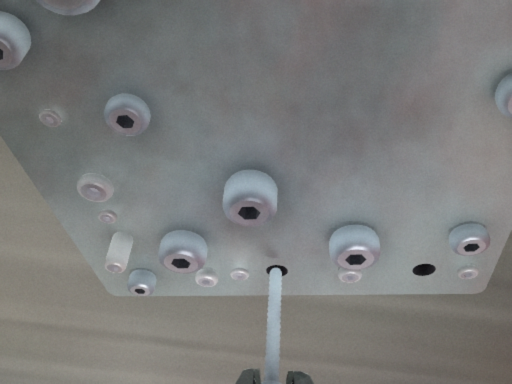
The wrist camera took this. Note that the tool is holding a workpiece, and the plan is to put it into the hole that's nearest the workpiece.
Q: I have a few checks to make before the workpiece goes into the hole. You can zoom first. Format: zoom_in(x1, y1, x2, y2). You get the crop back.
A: zoom_in(170, 194, 360, 384)
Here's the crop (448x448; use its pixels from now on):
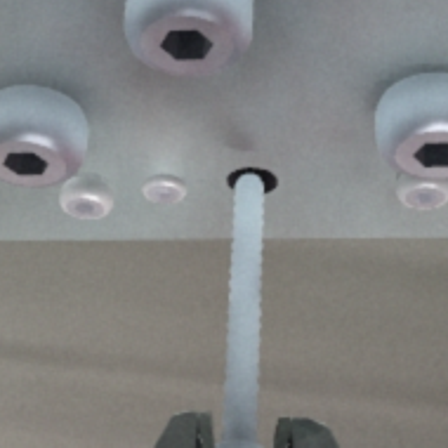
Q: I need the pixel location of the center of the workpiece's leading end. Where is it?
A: (249, 182)
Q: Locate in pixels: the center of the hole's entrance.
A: (252, 181)
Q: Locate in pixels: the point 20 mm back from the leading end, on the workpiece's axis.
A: (244, 316)
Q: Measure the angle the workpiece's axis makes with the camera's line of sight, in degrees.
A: 40.1
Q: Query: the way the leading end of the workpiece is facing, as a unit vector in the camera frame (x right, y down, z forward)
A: [0.06, -0.51, 0.86]
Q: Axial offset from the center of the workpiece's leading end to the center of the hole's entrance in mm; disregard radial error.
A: 5 mm
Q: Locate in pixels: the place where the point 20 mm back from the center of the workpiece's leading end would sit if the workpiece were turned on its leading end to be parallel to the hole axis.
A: (244, 352)
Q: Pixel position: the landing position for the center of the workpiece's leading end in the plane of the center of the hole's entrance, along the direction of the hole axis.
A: (250, 145)
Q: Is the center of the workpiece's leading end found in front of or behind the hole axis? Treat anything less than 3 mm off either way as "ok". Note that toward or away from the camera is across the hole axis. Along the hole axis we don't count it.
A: in front
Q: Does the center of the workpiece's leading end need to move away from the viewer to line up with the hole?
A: yes
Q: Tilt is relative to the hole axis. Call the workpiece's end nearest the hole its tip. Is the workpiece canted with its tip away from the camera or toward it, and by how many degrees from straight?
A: Tip away from the camera, 17.9°
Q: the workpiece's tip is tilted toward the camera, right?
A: no
